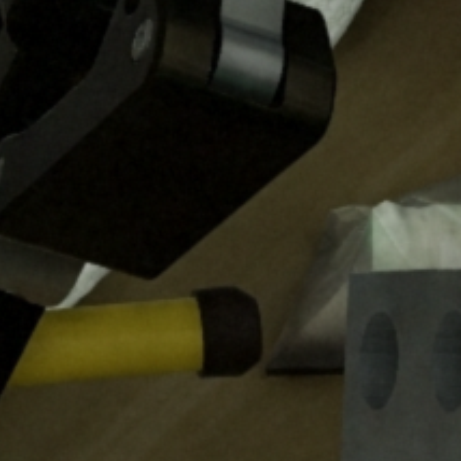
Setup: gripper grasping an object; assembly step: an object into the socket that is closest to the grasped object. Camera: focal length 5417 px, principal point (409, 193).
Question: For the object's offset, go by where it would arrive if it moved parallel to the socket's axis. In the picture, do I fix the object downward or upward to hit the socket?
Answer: Fix it downward in the picture.
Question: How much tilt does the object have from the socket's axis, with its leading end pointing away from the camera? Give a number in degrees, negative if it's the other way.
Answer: -13
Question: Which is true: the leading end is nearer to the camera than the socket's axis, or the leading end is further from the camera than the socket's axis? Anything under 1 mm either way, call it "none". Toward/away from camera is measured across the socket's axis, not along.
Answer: Nearer
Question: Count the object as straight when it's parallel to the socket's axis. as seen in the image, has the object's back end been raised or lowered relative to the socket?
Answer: it's been lowered.
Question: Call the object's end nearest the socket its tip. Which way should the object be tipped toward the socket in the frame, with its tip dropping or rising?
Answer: dropping
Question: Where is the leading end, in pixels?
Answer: (256, 329)
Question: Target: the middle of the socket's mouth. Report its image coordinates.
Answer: (378, 360)
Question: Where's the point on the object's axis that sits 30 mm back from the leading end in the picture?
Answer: (59, 345)
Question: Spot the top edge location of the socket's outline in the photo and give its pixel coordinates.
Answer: (381, 311)
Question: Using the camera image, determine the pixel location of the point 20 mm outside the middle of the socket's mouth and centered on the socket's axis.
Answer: (257, 354)
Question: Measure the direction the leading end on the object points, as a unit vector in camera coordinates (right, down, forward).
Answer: [0.98, -0.08, 0.19]
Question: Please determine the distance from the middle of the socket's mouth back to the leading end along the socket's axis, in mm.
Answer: 22.8 mm
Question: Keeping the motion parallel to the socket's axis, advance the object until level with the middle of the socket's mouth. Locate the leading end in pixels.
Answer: (394, 336)
